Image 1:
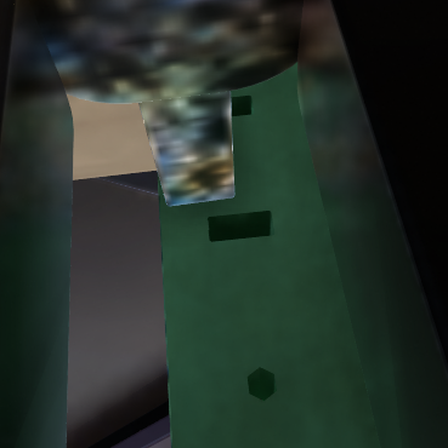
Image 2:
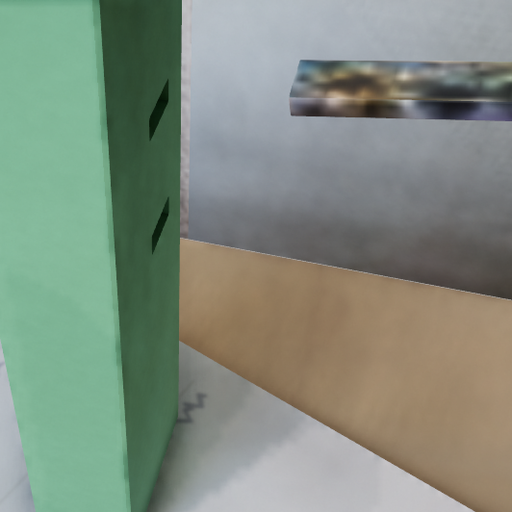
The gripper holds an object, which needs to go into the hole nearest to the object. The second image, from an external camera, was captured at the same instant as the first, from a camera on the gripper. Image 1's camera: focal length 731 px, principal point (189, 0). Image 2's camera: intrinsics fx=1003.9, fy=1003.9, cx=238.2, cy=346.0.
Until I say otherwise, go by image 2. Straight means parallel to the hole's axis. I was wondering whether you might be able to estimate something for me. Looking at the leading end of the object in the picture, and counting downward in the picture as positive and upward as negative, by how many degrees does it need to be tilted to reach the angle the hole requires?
-9°
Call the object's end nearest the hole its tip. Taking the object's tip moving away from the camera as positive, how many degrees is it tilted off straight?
7°
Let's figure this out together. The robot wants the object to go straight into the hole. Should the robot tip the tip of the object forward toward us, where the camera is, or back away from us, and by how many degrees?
Forward toward us, 7 degrees.
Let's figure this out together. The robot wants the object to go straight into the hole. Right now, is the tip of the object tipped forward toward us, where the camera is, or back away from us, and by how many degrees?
Back away from us, 7 degrees.
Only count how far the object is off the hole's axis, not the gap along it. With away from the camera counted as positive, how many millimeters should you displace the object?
-2 mm
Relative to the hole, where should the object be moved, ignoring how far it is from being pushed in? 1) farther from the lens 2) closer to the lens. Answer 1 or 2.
2
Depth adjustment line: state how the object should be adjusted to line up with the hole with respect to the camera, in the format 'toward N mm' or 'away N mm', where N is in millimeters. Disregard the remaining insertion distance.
toward 2 mm
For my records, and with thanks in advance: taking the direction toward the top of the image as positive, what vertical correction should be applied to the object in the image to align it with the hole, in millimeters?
-6 mm
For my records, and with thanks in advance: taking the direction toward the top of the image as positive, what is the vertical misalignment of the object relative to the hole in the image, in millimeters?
+6 mm
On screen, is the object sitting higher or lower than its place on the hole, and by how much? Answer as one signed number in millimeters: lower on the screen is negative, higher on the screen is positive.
+6 mm
